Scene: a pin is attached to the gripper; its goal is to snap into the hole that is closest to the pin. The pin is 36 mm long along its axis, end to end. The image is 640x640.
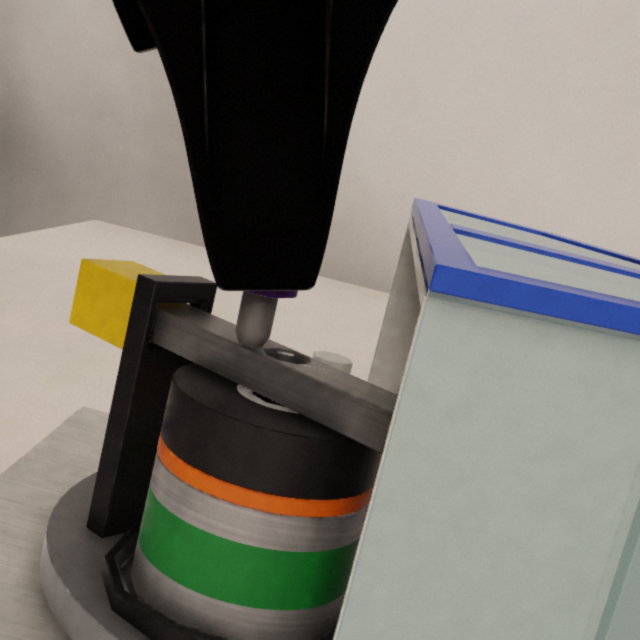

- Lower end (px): [250, 344]
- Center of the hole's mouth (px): [287, 356]

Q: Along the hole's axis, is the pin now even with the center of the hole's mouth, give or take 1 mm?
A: Yes
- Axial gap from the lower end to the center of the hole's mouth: 1 mm
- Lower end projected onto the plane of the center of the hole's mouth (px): [249, 347]

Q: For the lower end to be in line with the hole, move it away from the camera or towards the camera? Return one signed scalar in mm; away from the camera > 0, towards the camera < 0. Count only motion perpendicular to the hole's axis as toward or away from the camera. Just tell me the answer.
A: 0

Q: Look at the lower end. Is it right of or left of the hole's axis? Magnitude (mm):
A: 9 mm left

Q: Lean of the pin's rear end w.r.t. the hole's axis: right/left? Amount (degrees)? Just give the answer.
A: 0.9° left

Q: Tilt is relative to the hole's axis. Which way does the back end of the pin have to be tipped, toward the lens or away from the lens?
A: Away from the lens

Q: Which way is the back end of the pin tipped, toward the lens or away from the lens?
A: Toward the lens
